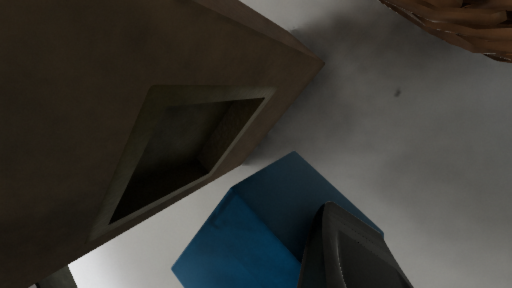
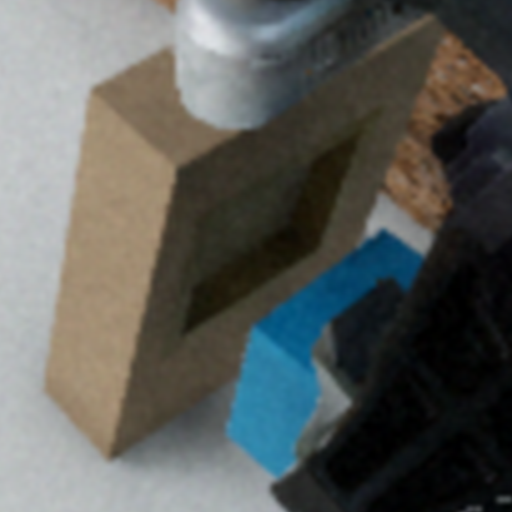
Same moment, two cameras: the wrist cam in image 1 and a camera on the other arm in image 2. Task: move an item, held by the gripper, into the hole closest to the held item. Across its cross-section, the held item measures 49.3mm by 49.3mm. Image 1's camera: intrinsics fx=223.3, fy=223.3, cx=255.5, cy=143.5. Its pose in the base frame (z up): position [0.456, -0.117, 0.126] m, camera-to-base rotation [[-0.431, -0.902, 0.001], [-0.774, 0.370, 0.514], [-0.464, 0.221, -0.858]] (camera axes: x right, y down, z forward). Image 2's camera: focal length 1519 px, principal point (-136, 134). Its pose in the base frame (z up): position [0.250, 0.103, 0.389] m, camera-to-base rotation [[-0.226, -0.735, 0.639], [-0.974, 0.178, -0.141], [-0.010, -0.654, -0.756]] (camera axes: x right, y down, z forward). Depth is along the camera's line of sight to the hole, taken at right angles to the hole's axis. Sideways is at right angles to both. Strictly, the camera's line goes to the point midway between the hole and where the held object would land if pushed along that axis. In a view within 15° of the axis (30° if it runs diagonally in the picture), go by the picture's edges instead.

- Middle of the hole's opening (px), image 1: (196, 153)
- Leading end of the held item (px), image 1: (238, 203)
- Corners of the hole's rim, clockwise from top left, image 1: (165, 106), (265, 97), (208, 173), (107, 225)
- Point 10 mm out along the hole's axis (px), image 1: (213, 172)
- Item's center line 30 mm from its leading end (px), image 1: (290, 261)
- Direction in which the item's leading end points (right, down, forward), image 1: [-0.69, -0.67, 0.26]
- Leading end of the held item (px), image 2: (302, 332)
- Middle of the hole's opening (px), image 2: (269, 236)
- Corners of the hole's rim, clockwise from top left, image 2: (212, 220), (363, 128), (318, 249), (179, 338)
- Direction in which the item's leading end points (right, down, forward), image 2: [-0.62, -0.56, 0.56]
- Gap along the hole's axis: 24 mm
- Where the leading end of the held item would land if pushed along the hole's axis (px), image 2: (238, 272)
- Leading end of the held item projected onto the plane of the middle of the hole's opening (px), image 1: (201, 162)
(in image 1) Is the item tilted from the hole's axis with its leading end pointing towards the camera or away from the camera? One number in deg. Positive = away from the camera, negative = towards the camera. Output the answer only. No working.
4
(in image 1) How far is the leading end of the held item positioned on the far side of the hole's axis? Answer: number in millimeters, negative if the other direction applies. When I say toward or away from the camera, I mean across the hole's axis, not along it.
13
